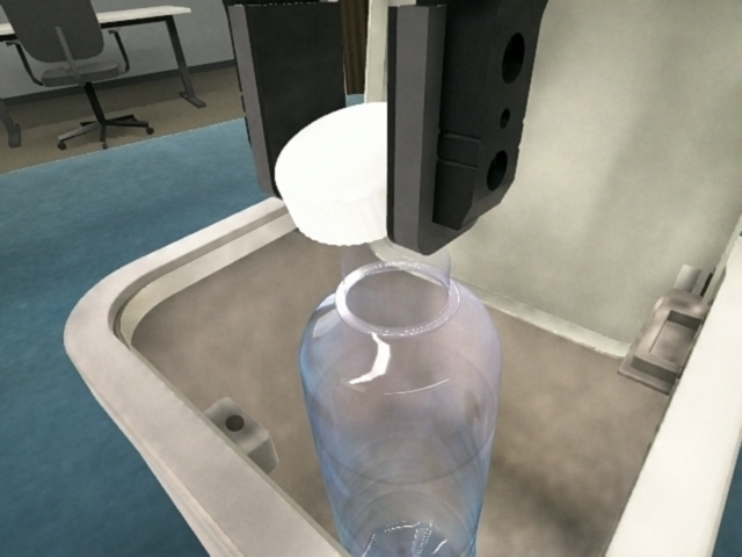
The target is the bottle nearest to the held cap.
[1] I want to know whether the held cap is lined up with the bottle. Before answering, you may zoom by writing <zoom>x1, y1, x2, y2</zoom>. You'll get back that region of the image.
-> <zoom>180, 80, 520, 420</zoom>
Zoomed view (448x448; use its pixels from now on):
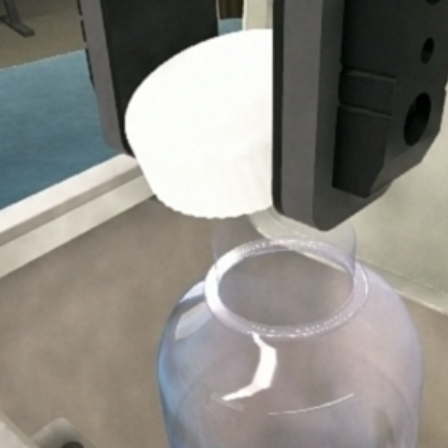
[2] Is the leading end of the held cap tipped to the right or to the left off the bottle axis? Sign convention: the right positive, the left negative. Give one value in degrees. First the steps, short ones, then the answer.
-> Leading end at (242, 145)
10 mm back along its center line: (223, 91)
If it were straight, that would be at (237, 82)
The difference has a component of 13.6 px to the left
At about 6.84 px/mm, that's 13.6 / 6.84 = 2.0 mm
Its tail end leans asin(2.0 / 10) = 12° that way, so its leading end points to the right
Answer: 12
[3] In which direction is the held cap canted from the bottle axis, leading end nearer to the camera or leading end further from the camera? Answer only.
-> Further
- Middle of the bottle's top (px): (285, 280)
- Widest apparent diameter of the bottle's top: 167 px
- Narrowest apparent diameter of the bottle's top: 101 px
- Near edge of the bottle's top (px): (290, 337)
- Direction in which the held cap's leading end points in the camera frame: [0.26, 0.63, 0.73]
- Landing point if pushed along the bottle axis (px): (254, 287)
